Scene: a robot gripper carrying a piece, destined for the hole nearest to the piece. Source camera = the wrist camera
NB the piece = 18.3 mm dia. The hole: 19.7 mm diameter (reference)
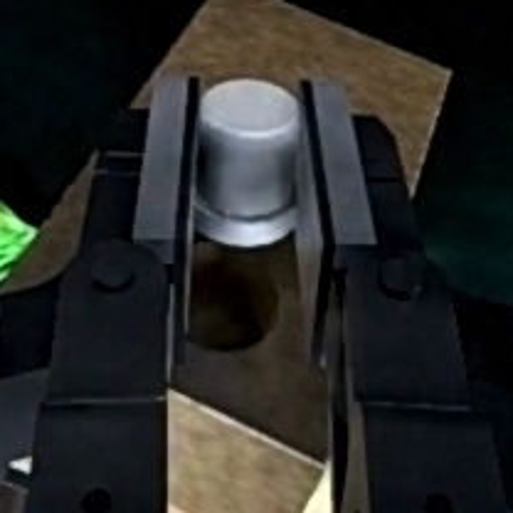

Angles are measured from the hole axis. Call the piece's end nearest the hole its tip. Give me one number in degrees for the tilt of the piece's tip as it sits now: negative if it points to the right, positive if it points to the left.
-11°

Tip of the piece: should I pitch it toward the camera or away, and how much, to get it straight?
Away, 8°

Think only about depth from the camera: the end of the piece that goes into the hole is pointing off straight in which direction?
Toward the camera

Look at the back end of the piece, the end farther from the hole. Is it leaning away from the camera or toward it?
Away

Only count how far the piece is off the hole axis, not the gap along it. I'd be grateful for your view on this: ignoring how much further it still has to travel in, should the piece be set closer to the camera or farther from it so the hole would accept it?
closer

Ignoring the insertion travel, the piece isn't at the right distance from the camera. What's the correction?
Bring it closer to the camera.

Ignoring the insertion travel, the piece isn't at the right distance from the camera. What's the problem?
It's too far from the camera.
